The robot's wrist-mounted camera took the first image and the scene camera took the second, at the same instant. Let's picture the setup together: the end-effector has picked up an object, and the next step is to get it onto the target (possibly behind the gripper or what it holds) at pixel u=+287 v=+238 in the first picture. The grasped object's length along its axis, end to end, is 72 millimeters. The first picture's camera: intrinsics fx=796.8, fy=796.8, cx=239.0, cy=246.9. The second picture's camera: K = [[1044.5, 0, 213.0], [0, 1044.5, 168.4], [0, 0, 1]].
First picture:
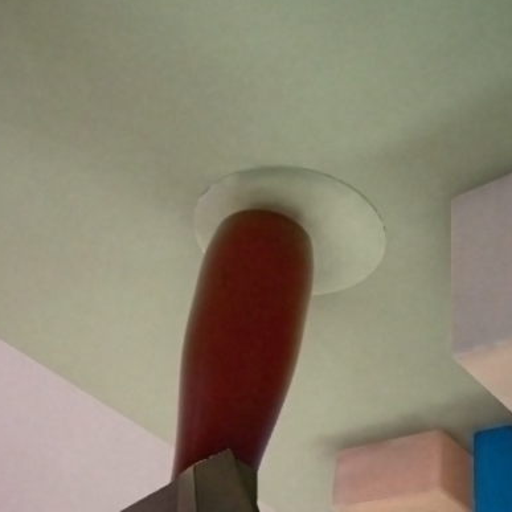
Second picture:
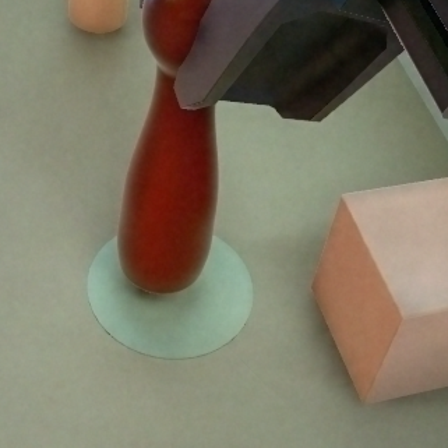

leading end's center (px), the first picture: (264, 241)
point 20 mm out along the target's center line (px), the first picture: (271, 332)
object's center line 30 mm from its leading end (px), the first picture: (231, 391)
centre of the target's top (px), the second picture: (171, 286)
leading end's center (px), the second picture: (160, 262)
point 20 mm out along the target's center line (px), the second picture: (181, 224)
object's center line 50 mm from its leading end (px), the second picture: (187, 76)
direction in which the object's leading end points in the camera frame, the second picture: [-0.13, 0.70, 0.71]
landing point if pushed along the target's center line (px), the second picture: (159, 271)
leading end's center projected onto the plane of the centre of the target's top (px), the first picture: (267, 227)

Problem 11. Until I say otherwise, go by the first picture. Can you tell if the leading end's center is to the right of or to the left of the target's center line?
left

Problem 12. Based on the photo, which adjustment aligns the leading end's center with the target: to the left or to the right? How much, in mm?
right, 3.9 mm

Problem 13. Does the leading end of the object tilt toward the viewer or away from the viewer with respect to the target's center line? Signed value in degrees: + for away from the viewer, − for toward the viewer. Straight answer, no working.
1

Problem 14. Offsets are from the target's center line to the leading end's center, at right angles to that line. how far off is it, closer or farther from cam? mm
closer, 1.8 mm

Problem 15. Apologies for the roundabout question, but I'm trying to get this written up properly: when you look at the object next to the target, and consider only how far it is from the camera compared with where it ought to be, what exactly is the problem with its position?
It's too close to the camera

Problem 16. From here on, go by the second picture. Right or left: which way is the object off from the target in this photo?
It's off to the left.
